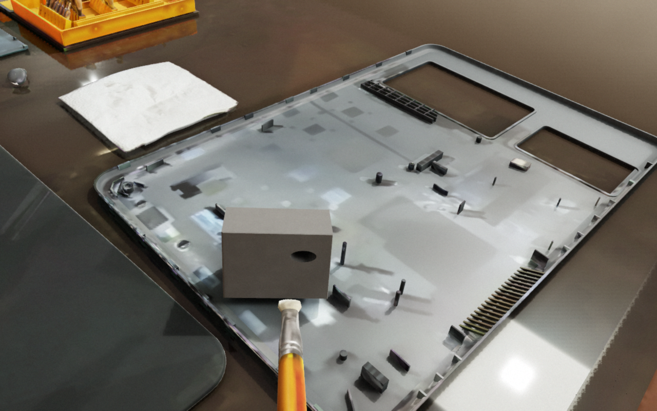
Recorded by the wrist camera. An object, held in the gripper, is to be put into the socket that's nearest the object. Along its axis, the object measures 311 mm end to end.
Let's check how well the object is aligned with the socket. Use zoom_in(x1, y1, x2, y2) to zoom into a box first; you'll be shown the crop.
zoom_in(190, 210, 360, 380)
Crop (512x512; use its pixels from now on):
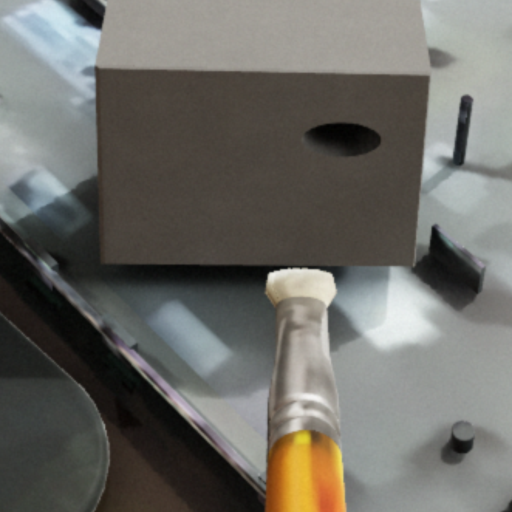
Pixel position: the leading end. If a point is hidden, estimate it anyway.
[300, 270]
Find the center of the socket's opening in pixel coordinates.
[341, 139]
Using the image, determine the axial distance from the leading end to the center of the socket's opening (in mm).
40.3
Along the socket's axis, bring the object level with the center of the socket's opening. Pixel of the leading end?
[297, 115]
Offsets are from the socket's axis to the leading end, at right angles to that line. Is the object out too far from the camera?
No
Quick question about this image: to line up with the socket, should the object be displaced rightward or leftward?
It should be displaced rightward.
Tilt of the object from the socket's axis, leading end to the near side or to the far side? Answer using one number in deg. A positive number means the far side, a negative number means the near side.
8
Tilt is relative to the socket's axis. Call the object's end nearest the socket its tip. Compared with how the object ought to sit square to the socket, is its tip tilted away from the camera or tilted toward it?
Away from the camera
